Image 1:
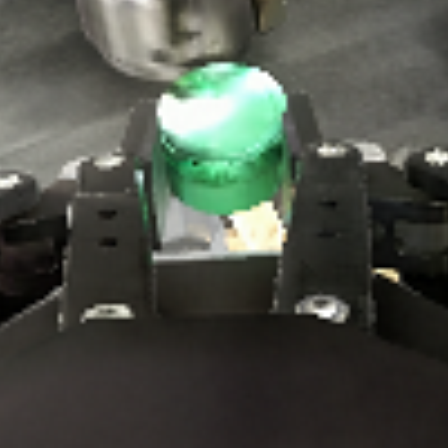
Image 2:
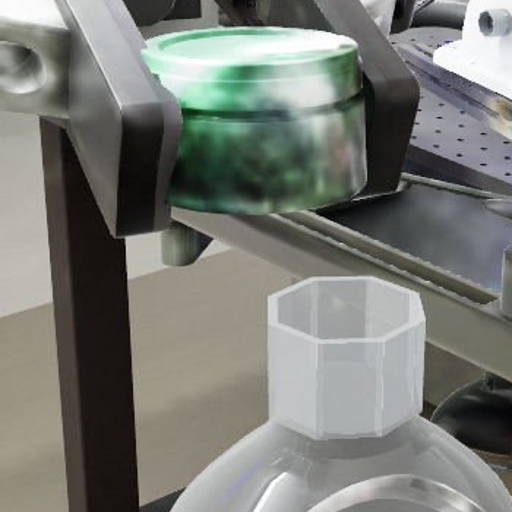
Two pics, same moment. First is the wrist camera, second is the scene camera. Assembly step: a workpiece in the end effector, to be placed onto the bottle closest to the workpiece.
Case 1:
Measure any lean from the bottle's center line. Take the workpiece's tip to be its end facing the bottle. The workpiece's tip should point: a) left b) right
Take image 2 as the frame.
a
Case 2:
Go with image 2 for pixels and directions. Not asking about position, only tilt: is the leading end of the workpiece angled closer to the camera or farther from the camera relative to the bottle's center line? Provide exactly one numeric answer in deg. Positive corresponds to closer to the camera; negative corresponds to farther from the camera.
4
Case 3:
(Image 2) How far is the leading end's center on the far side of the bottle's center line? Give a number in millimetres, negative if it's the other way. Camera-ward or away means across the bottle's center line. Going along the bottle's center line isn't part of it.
-6.2
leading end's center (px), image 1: (225, 166)
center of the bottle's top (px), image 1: (178, 231)
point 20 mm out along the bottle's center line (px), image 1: (169, 179)
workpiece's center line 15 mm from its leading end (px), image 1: (221, 123)
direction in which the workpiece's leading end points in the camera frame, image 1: [0.08, 0.62, 0.78]
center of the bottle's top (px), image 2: (345, 307)
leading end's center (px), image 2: (257, 183)
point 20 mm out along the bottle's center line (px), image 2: (347, 185)
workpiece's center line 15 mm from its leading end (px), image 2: (253, 79)
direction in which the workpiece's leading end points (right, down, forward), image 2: [-0.03, 0.96, 0.29]
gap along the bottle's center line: 22.7 mm
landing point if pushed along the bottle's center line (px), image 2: (259, 327)
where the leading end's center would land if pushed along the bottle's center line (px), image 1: (231, 225)
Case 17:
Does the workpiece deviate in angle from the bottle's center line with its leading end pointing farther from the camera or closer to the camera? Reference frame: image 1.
farther
